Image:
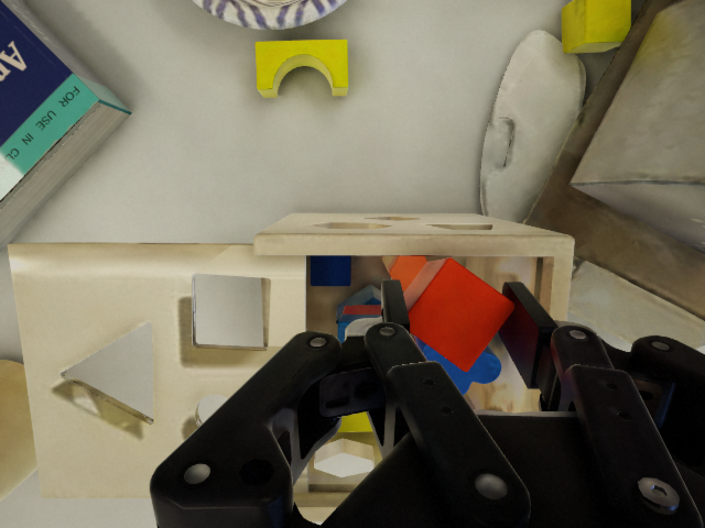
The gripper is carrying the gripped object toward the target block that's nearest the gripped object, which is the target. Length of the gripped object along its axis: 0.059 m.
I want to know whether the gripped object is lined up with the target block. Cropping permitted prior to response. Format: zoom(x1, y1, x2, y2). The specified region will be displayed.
zoom(290, 230, 520, 460)
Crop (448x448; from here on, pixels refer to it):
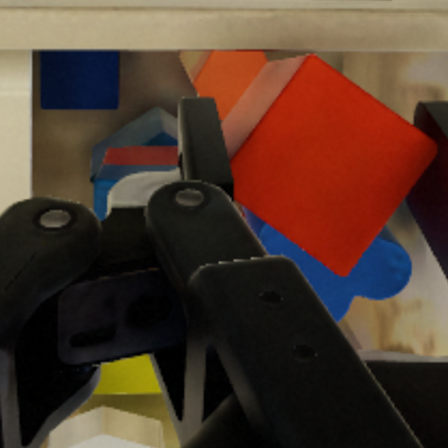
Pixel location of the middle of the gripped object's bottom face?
(280, 142)
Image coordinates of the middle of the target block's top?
(236, 83)
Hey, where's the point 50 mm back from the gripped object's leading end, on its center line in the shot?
(322, 160)
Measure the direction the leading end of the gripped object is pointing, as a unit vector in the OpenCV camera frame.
[0.03, 0.02, 1.00]
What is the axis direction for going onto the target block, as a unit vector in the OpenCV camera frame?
[-0.02, -0.18, 0.98]
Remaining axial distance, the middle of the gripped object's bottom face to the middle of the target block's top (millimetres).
Unclear when looking along the axis: probably 47 to 76 mm. A look from the side would settle it.
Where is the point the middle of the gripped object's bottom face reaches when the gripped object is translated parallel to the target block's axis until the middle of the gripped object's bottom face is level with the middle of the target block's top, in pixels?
(239, 87)
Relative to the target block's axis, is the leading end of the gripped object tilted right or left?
right
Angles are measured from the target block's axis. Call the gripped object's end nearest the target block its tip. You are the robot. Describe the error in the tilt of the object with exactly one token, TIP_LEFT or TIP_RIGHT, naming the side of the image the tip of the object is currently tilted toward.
TIP_RIGHT
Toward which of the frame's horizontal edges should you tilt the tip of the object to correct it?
Toward the top edge
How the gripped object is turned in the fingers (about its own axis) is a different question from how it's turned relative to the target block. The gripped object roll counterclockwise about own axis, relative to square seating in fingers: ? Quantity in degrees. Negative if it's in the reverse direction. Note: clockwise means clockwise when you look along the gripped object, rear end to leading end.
-35
